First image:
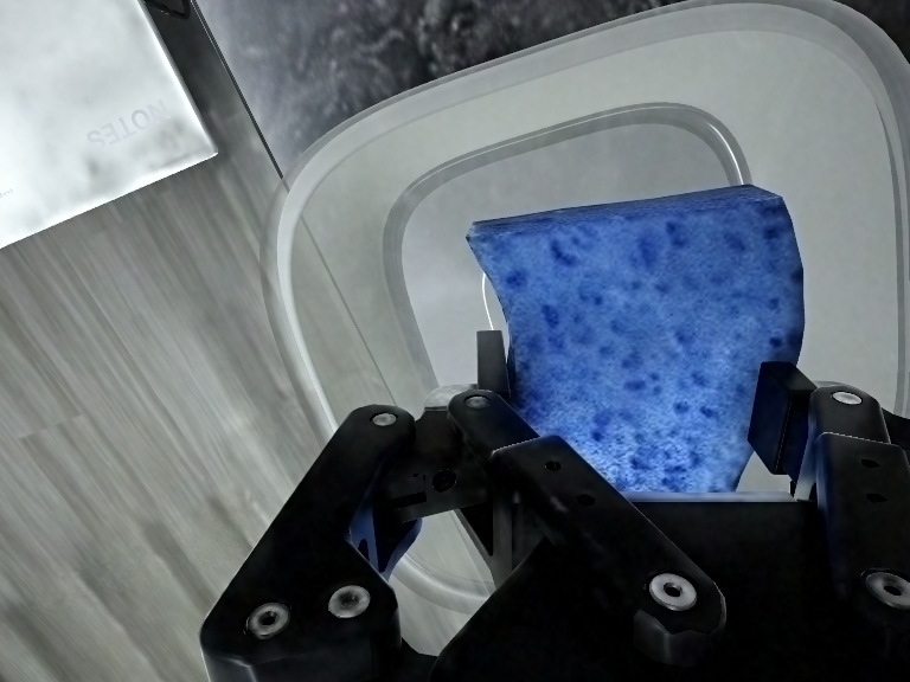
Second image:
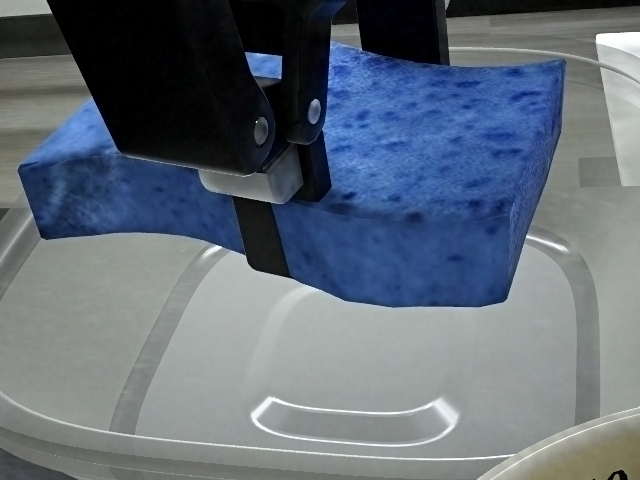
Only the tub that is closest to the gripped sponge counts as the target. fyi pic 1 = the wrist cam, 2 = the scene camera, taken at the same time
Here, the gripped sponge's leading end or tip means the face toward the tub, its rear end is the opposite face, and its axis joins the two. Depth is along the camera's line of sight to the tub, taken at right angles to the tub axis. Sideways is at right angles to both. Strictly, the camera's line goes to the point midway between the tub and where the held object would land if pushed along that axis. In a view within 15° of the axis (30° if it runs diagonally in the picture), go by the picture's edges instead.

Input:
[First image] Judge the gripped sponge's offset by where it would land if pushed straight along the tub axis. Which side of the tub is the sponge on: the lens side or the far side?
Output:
the far side

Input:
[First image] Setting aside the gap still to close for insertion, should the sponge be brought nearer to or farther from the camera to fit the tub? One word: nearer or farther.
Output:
nearer

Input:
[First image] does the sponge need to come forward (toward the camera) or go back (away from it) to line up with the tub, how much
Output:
forward, 8.1 mm
